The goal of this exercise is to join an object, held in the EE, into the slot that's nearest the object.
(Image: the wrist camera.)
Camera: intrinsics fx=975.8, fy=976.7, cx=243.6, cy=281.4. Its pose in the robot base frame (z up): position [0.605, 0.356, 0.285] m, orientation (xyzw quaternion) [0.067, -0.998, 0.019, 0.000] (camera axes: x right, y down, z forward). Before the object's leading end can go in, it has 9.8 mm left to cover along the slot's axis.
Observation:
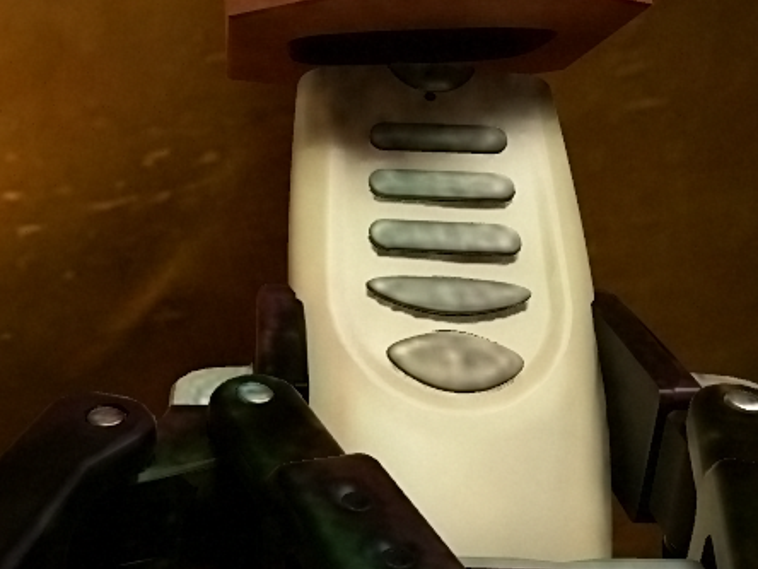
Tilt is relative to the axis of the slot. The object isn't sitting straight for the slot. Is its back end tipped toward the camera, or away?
Toward
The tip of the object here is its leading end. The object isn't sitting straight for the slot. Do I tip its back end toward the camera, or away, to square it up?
Away
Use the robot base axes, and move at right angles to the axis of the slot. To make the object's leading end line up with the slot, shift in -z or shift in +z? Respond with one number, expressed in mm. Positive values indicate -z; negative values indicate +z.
-0.8
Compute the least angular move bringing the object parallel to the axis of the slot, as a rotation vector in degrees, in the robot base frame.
[-28, -5, 4]
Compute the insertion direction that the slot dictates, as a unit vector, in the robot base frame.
[0.17, -0.99, 0.00]
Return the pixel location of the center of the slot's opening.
(417, 47)
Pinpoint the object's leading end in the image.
(418, 98)
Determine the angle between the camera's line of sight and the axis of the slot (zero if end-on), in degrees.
75.0°
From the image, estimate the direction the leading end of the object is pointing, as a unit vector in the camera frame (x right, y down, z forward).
[0.03, -0.86, 0.51]
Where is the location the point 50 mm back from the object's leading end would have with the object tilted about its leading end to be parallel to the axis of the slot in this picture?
(429, 354)
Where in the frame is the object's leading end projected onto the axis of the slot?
(419, 97)
